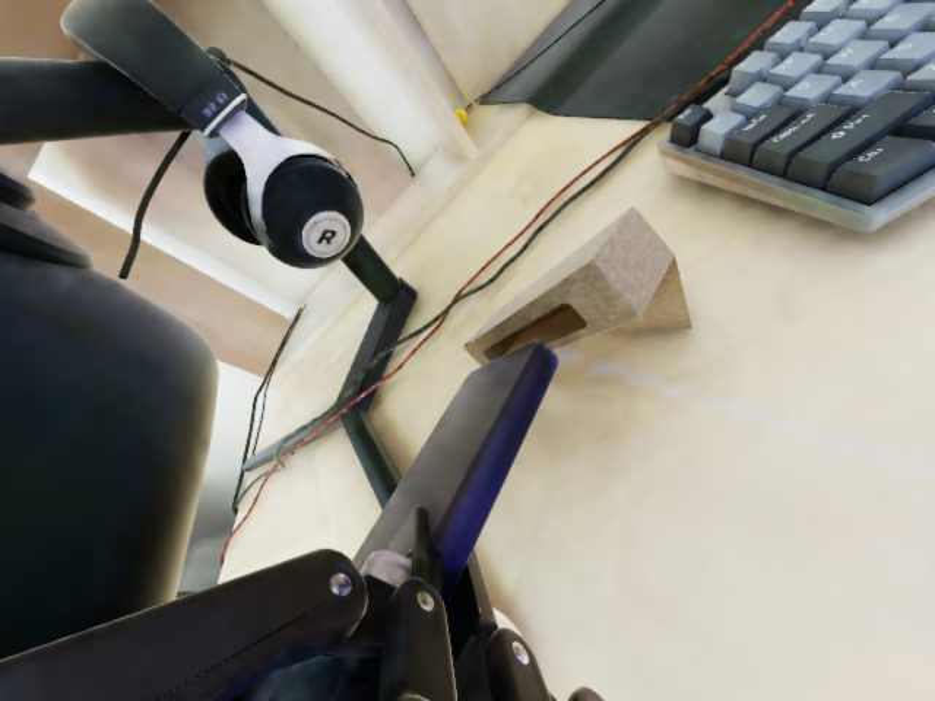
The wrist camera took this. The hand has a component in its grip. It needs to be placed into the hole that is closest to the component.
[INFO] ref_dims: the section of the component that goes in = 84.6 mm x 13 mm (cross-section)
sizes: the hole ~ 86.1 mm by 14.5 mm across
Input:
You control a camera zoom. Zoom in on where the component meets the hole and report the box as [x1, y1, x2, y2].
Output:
[260, 210, 600, 550]
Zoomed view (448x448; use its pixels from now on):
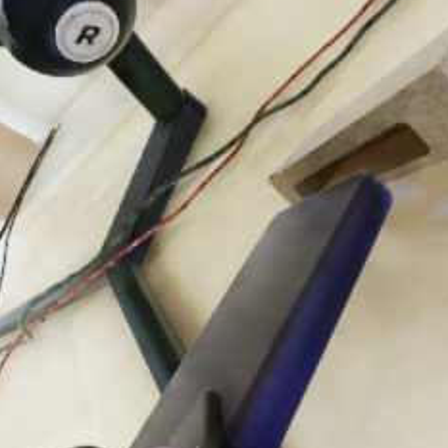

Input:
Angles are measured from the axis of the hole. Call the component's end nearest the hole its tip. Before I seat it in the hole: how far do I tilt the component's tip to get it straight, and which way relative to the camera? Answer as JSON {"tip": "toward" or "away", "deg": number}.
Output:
{"tip": "away", "deg": 3.4}

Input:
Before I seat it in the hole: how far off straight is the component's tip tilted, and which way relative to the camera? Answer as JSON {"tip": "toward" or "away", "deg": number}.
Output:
{"tip": "toward", "deg": 3.4}

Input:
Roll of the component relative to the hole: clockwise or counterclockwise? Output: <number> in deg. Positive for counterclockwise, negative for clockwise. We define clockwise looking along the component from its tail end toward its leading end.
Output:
0.7
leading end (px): x=324, y=200
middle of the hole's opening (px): x=344, y=172
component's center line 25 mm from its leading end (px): x=294, y=253
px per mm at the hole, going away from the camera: 1.4
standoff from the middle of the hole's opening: 16.2 mm
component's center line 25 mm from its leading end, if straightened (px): x=287, y=246
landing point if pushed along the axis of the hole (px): x=344, y=174
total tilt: 8.8 deg
